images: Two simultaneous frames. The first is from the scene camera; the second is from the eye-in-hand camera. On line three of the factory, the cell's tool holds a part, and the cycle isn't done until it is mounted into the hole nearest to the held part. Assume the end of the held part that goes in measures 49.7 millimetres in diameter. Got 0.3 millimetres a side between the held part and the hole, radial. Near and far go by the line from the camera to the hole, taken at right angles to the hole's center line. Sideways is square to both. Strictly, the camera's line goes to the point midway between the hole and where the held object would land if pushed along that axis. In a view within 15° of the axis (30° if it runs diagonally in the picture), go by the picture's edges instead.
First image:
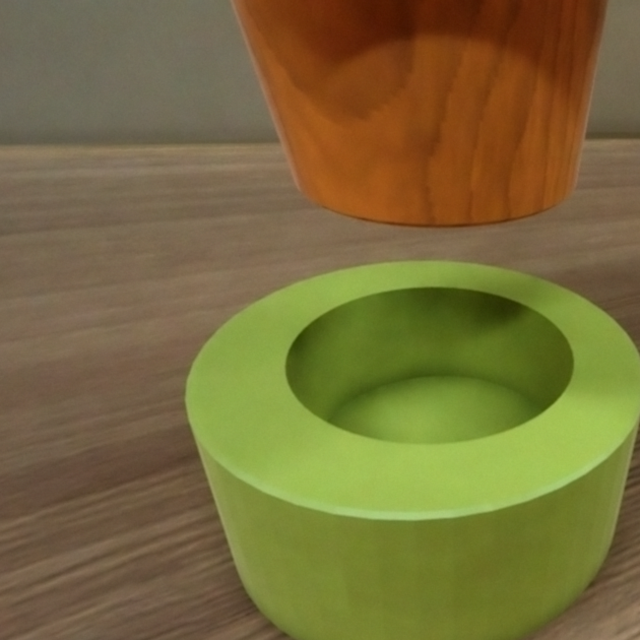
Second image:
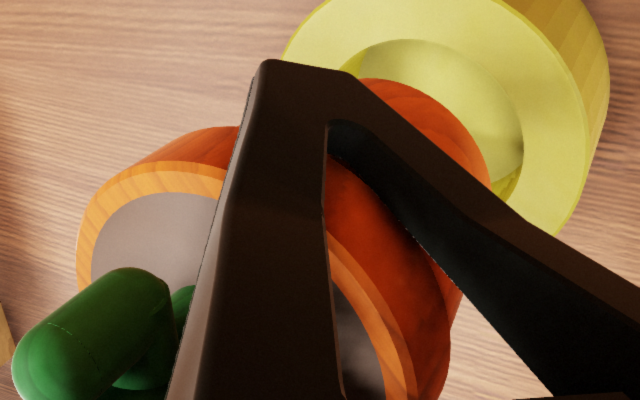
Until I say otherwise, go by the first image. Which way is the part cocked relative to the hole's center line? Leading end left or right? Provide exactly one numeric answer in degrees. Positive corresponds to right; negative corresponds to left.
4

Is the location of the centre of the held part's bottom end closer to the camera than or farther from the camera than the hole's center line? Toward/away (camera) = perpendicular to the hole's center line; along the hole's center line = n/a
farther

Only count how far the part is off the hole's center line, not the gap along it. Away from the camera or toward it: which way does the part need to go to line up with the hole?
toward

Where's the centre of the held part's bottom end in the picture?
(443, 179)

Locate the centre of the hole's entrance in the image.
(438, 350)

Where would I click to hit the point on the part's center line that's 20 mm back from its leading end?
(433, 44)

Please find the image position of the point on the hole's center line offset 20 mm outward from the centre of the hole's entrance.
(437, 251)

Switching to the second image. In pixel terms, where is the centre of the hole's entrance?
(416, 142)

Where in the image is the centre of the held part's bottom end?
(385, 182)

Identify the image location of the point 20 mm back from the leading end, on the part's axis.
(339, 229)

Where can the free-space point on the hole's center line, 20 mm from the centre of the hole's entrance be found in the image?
(386, 181)

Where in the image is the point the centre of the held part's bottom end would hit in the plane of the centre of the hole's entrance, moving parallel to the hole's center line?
(431, 123)

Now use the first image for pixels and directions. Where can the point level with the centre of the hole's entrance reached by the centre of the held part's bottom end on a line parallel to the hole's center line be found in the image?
(444, 332)
